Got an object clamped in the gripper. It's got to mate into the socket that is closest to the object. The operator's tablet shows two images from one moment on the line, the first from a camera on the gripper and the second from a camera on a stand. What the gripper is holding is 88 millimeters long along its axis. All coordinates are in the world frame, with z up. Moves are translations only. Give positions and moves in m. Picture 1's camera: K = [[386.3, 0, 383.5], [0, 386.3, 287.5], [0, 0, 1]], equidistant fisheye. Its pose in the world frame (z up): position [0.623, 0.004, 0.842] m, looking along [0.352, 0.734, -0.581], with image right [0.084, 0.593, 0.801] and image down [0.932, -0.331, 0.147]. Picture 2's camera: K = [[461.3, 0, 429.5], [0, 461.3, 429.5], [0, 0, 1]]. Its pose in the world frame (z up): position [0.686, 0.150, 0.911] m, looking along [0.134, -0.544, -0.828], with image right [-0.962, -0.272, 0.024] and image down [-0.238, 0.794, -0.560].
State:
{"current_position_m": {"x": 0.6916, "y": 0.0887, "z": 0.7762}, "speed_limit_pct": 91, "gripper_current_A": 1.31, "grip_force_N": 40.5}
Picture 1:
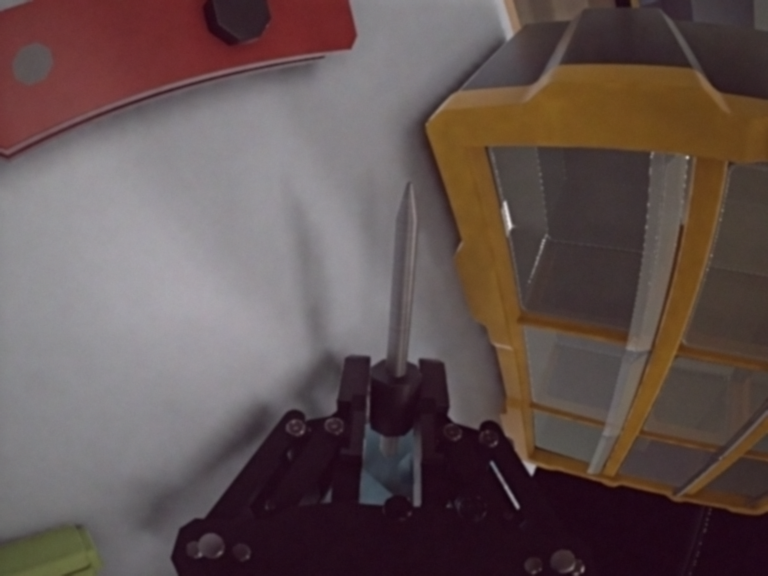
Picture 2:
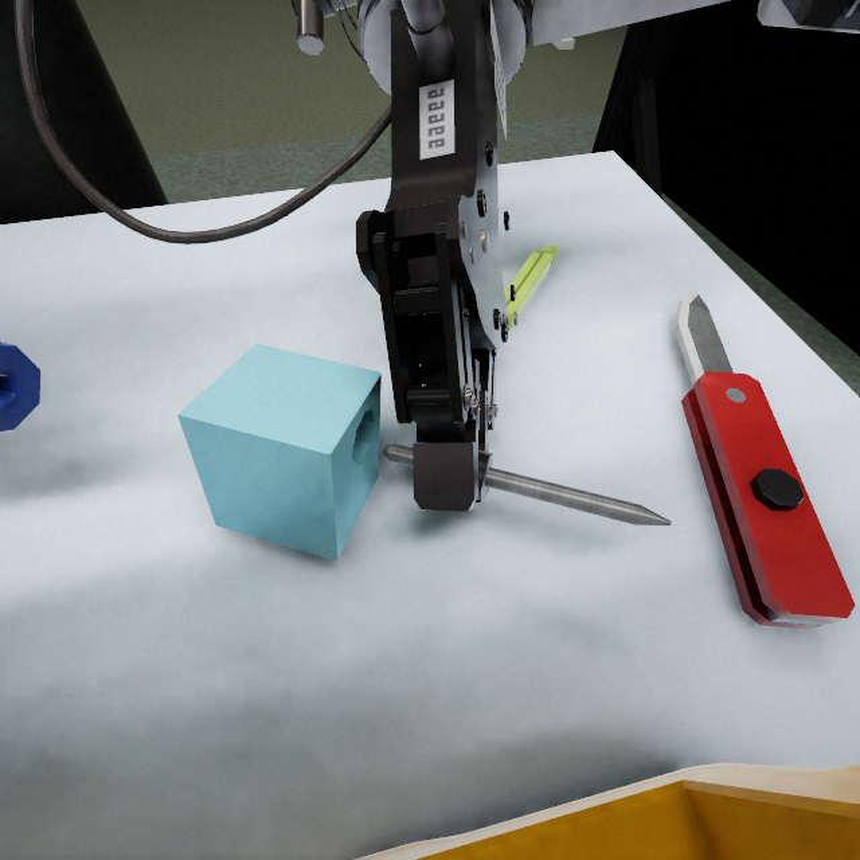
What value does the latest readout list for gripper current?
1.31 A
